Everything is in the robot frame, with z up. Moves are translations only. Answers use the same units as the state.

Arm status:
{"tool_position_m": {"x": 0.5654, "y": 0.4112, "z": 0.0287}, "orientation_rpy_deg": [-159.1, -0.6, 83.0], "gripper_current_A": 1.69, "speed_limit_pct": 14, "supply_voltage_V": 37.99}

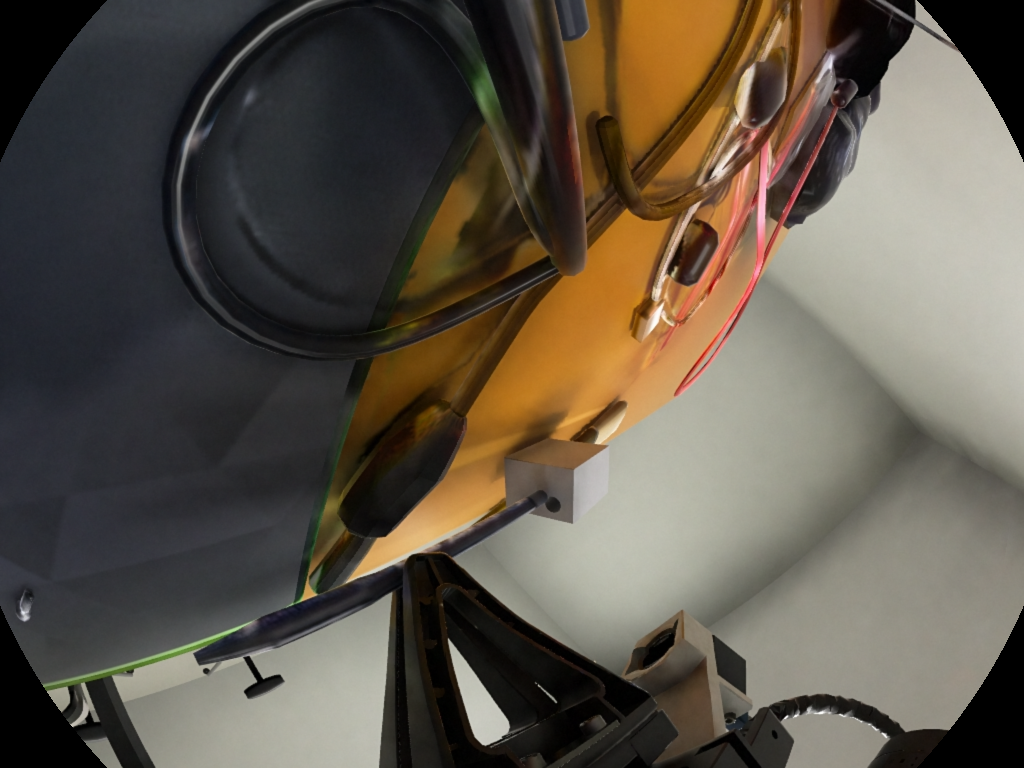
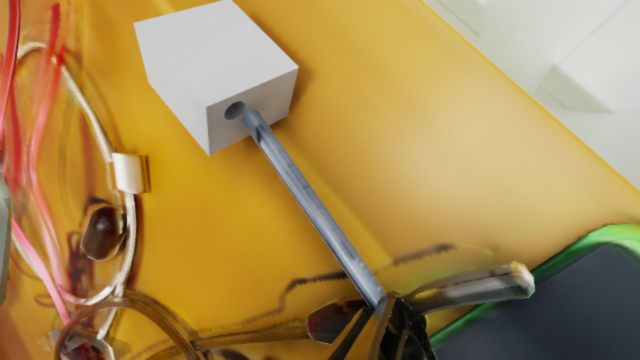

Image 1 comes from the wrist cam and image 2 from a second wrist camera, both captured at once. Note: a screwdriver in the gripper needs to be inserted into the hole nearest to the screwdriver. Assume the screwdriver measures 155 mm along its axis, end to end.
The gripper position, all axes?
{"x": 0.5654, "y": 0.4112, "z": 0.0287}
